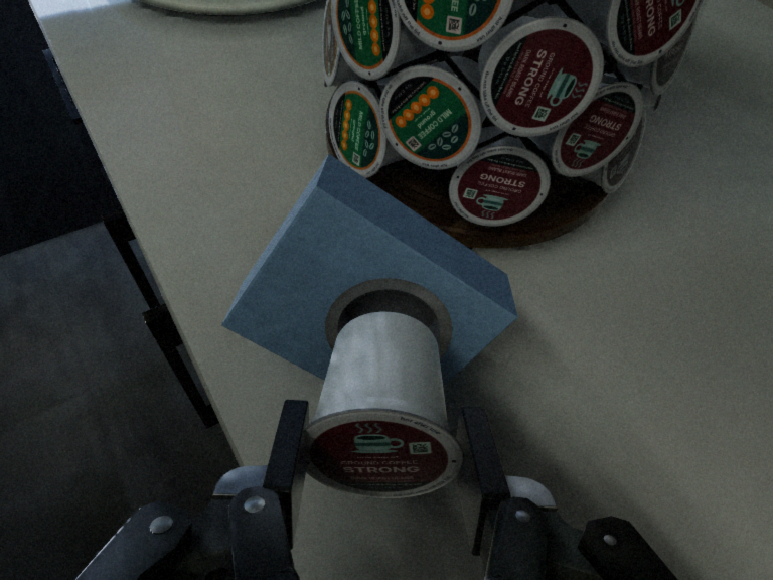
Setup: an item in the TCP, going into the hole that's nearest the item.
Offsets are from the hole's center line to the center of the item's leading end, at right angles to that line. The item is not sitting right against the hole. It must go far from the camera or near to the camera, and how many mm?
Far from the camera, by 6 mm.
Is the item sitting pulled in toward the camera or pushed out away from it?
Pulled in toward the camera, 6 mm.
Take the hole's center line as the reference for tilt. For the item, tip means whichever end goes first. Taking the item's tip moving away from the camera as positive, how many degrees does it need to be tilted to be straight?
9.6°
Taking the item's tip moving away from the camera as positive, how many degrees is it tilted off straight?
-9.6°
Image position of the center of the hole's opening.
(388, 332)
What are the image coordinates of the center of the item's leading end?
(386, 345)
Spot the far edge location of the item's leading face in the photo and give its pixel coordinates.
(384, 376)
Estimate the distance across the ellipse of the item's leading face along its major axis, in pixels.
101
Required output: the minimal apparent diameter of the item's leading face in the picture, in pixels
66
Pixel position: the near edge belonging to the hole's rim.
(391, 289)
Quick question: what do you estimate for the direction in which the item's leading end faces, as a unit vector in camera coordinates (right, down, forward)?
[0.06, -0.69, 0.72]
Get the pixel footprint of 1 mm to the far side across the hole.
2.0
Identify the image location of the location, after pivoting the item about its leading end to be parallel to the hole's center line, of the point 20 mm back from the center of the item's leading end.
(383, 384)
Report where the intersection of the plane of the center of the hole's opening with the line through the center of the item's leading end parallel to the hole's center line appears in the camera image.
(388, 318)
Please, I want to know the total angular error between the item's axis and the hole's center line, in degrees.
9.6
